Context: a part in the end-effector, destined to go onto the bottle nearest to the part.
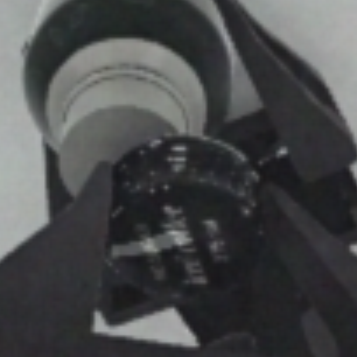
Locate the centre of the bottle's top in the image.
(123, 163)
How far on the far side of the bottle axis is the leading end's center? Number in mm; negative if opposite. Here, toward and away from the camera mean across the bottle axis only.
+4.7
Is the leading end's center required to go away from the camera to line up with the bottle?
No
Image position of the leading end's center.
(180, 189)
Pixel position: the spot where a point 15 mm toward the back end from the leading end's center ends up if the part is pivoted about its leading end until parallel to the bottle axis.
(182, 225)
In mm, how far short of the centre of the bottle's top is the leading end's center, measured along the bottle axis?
4.3 mm
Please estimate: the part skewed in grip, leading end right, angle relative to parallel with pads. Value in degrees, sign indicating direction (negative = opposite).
-1
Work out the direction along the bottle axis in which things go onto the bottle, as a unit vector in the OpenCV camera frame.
[0.08, -0.41, 0.91]
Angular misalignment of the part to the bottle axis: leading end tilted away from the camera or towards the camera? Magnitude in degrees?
Towards, 10°
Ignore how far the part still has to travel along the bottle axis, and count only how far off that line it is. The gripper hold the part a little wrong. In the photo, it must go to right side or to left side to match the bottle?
Left side
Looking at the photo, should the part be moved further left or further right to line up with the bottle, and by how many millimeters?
Further left, 14.2 mm
